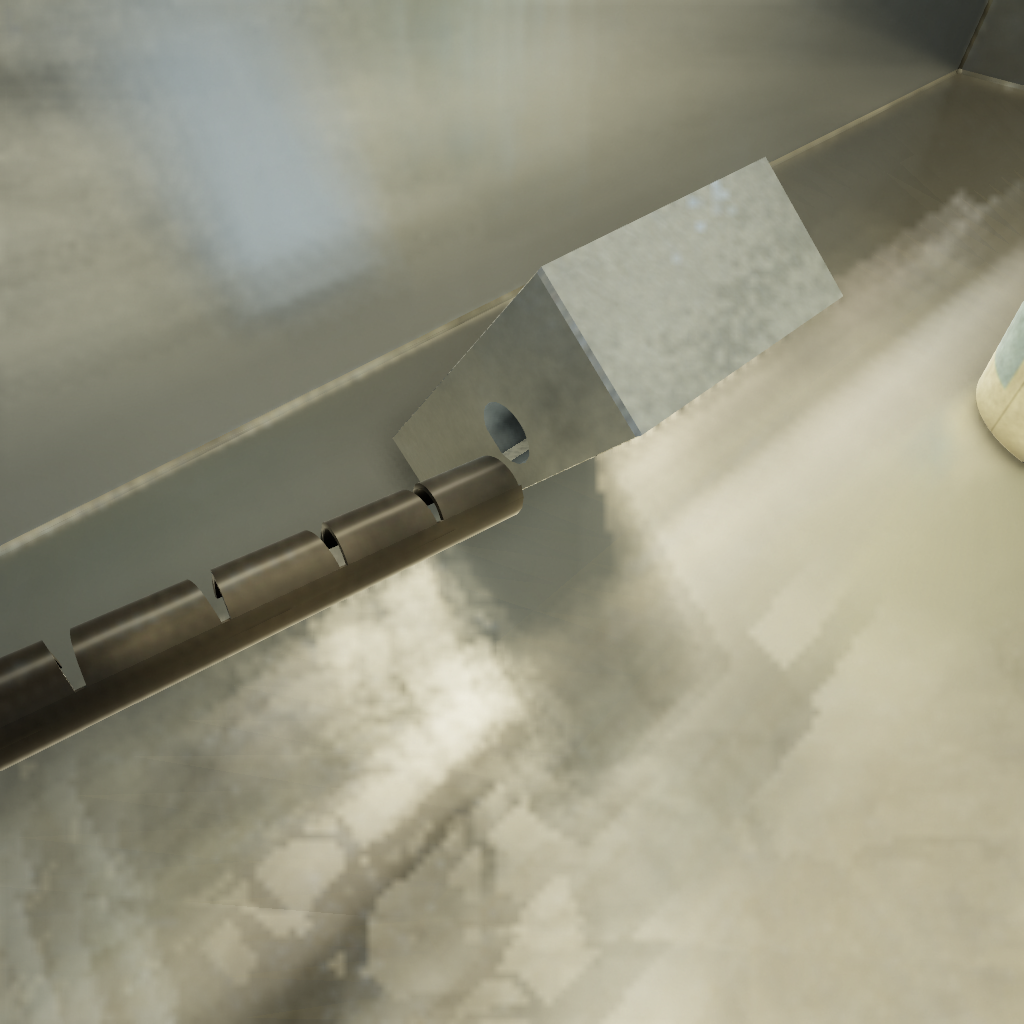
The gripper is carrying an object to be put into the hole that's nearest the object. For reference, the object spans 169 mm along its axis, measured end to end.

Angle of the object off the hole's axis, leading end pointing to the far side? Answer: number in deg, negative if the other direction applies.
+8
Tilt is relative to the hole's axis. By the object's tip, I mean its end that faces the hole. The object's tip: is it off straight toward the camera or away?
Away, by 8°.
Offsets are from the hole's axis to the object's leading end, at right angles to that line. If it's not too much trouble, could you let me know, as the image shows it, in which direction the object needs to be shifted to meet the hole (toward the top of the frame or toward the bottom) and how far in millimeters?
Toward the top of the frame, 7 mm
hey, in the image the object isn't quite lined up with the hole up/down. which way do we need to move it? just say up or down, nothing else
up
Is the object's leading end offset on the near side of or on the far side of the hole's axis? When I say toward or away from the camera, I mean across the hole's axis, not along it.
near side
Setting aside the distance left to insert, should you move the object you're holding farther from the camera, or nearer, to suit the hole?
Farther
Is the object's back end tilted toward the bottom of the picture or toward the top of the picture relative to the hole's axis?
up
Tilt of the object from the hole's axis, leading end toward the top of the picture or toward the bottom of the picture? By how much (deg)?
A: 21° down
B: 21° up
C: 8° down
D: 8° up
C
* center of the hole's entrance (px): [506, 433]
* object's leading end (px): [502, 484]
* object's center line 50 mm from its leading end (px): [184, 628]
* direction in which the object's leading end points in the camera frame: [0.75, -0.37, 0.54]
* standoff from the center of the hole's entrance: 7 mm
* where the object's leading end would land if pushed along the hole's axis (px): [535, 462]
